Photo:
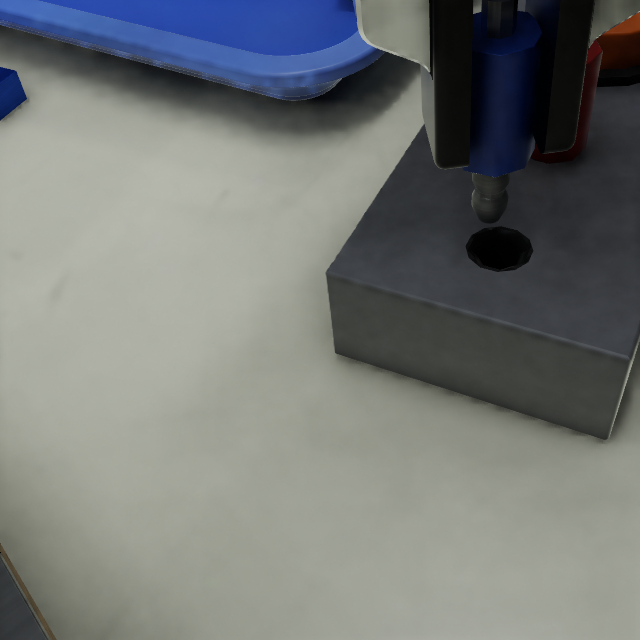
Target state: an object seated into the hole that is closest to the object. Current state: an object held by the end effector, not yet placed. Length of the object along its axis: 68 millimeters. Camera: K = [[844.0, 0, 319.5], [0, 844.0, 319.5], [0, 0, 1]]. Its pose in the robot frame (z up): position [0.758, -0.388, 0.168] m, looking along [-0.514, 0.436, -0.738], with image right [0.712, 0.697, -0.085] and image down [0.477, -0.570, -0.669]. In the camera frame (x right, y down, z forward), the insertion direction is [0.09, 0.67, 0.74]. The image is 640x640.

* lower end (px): (489, 217)
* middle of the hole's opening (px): (499, 248)
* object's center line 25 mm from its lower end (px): (493, 124)
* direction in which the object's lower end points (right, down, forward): [0.11, 0.67, 0.74]
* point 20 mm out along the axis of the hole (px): (505, 180)
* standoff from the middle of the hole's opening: 8.5 mm
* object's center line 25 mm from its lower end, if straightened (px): (496, 124)
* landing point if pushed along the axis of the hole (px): (486, 244)
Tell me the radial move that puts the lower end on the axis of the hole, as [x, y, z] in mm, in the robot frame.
[3.0, 0.7, 0.0]
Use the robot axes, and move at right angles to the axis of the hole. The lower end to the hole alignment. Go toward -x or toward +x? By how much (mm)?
3.0 mm +x
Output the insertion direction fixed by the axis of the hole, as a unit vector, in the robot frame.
[0.00, 0.00, -1.00]
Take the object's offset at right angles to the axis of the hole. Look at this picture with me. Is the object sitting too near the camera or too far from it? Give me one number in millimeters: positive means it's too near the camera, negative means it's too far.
-1.0 mm
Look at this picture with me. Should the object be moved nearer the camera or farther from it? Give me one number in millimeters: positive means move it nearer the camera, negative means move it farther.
+1.0 mm
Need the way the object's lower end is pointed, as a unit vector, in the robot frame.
[0.02, 0.02, -1.00]
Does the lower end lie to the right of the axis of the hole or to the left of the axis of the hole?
left
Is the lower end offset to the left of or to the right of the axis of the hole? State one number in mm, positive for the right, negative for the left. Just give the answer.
-2.9
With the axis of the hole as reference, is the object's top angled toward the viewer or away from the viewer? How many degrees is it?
0°
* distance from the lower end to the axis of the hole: 3.1 mm
